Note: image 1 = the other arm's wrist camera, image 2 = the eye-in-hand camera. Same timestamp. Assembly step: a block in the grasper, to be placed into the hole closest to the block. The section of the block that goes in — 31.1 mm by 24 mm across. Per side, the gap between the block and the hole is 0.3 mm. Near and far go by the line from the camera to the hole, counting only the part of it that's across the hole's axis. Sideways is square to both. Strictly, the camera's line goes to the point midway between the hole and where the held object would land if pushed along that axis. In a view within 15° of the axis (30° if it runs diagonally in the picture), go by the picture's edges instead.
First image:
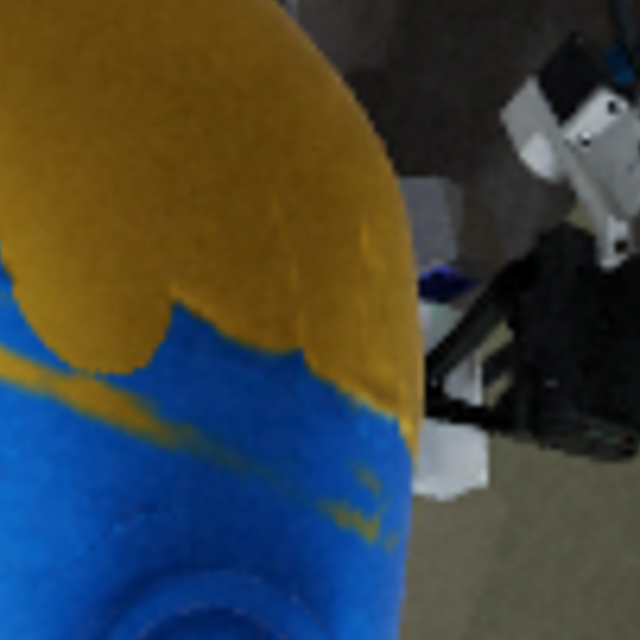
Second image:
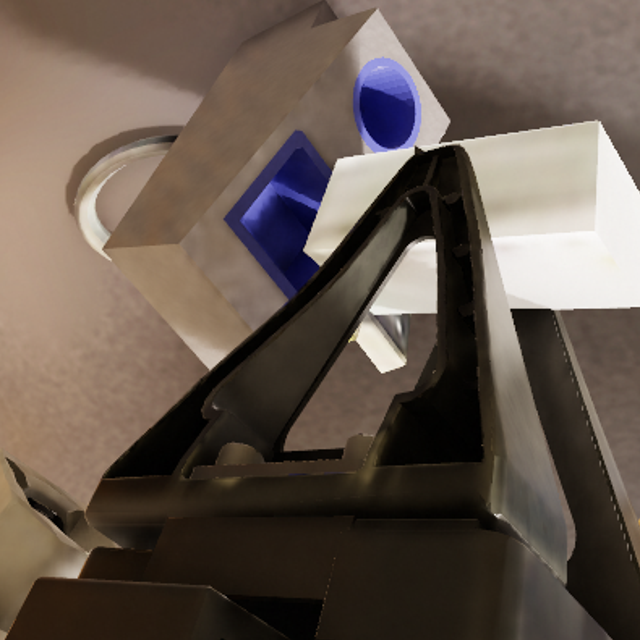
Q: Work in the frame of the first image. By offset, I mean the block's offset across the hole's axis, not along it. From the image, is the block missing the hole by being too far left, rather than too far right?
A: Yes
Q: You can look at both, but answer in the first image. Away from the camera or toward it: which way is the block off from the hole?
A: toward
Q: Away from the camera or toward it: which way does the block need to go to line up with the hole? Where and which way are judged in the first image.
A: away
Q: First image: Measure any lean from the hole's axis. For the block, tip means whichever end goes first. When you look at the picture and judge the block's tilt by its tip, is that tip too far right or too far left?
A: The tip is too far right.
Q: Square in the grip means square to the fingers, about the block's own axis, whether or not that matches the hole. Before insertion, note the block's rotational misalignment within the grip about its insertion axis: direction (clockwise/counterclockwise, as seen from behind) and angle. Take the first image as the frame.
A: Counterclockwise, 6°
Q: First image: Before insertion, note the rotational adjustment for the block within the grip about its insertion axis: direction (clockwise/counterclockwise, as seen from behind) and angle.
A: Clockwise, 6°
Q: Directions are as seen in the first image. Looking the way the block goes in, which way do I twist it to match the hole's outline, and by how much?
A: Clockwise, 13°
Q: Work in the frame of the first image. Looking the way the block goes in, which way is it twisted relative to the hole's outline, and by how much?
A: Counterclockwise, 13°
